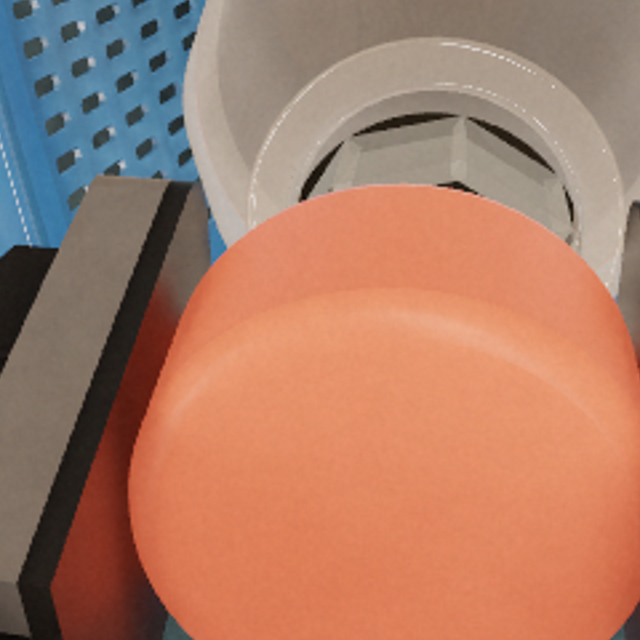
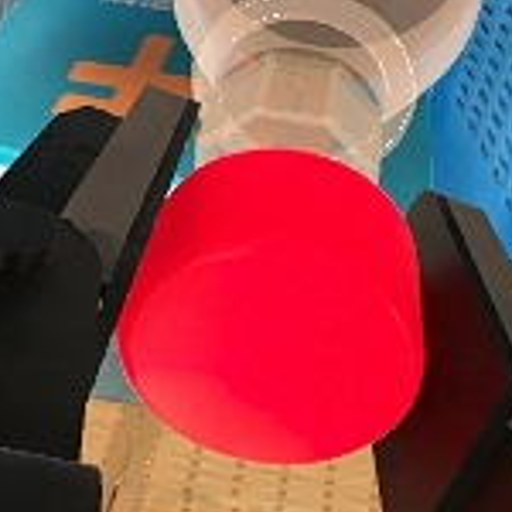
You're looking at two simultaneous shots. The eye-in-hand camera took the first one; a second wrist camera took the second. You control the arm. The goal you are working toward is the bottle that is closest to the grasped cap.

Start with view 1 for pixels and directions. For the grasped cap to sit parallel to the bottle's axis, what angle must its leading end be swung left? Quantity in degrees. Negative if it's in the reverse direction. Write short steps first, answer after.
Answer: Leading end at (403, 384)
10 mm back along its center line: (398, 474)
If it were straight, that would be at (396, 458)
The difference has a component of 2.6 px right
At about 17.55 px/mm, that's 2.6 / 17.55 = 0.1 mm
Its tail end leans asin(0.1 / 10) = 1° that way, so its leading end points left
Answer: -1

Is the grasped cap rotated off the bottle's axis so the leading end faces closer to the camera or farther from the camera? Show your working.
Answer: If it were straight, the grasped cap would be seen about 25° from end-on
It's seen about 31° from end-on
Its tail end leans 31 - 25 = 6° farther from the camera, so its leading end points closer to the camera
Answer: Closer
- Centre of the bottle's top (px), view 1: (431, 318)
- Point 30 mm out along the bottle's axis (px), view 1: (419, 537)
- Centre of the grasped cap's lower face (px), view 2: (282, 255)
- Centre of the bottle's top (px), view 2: (282, 186)
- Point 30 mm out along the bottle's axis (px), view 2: (241, 393)
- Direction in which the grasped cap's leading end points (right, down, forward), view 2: [0.12, -0.46, 0.88]
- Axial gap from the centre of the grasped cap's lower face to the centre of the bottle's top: 11.3 mm
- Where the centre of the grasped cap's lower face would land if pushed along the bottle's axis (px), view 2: (294, 190)
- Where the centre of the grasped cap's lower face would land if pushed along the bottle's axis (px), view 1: (409, 318)

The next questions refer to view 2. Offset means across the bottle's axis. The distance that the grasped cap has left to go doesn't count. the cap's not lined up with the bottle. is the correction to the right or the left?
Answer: to the left
